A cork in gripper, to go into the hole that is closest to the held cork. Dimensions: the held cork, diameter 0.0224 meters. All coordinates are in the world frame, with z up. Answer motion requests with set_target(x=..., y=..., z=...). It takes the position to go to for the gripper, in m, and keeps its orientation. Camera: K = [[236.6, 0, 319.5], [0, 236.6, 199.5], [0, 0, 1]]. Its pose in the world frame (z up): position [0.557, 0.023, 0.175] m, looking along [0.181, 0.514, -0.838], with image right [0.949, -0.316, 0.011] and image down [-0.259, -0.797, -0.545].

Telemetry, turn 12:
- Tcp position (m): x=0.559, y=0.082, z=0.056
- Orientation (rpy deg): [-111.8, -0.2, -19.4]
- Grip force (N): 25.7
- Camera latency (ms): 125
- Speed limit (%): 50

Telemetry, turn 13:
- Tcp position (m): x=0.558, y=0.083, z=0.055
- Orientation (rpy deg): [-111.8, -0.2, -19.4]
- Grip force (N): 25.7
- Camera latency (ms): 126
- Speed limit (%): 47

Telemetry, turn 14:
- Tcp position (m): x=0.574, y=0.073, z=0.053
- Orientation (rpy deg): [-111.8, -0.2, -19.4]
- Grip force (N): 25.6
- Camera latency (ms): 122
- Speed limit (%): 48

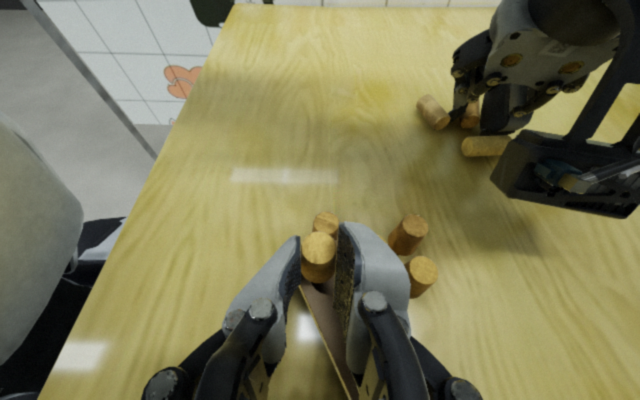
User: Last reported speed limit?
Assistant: 48%
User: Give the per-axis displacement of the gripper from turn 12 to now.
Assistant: x=0.015, y=-0.009, z=-0.003
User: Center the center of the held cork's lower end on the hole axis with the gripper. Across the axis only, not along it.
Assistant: set_target(x=0.579, y=0.066, z=0.053)
